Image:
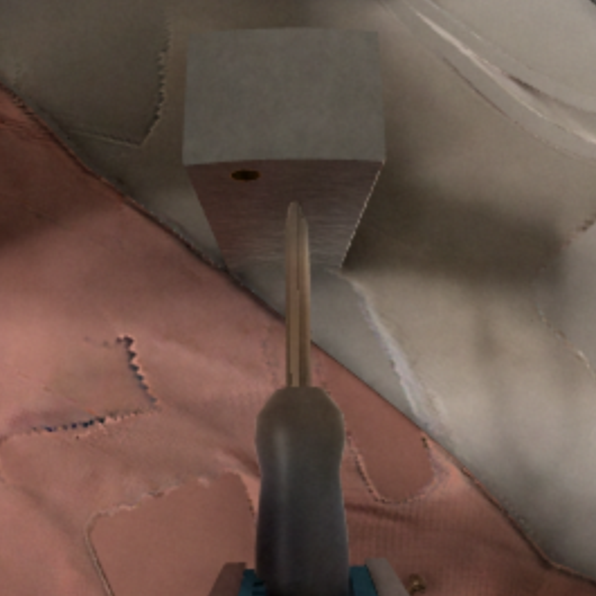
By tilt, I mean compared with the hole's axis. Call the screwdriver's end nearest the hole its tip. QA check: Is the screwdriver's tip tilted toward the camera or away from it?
The tip is tilted 11° away from the camera.

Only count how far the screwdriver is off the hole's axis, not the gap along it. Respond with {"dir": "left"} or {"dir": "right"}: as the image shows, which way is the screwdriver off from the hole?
{"dir": "right"}

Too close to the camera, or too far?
Too far.

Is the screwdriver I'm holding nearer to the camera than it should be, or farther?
It's farther than it should be.
